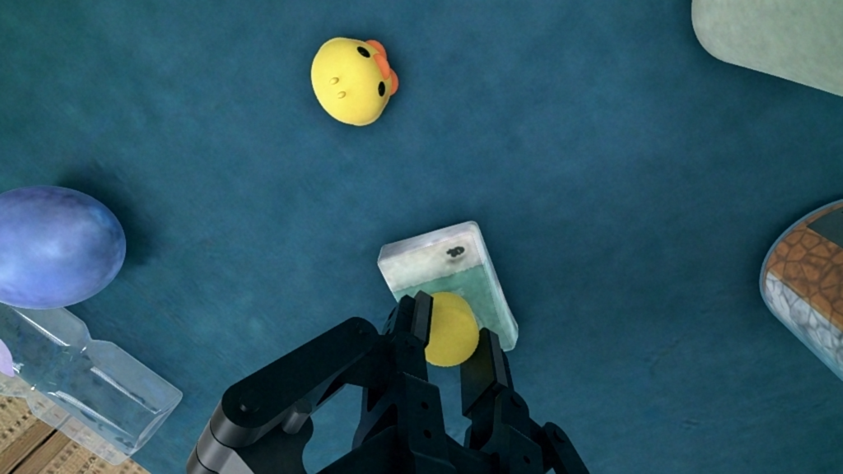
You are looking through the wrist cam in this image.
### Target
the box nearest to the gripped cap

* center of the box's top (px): (449, 307)
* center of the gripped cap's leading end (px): (443, 320)
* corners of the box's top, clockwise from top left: (375, 262), (471, 232), (517, 350), (430, 368)
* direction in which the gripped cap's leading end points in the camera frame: [-0.04, -0.21, 0.98]
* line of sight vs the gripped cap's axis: 25 deg
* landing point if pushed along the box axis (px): (444, 312)
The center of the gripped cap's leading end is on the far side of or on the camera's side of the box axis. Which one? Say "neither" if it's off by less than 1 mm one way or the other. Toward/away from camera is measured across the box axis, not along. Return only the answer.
far side
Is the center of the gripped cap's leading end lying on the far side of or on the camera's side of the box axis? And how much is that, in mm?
far side, 3 mm
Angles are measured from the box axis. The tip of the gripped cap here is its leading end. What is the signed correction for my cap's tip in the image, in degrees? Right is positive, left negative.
9°
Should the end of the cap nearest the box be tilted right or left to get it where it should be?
right
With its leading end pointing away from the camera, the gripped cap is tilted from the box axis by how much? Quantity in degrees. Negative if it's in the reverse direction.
15
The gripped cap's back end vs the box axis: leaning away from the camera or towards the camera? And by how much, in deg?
towards, 15 deg
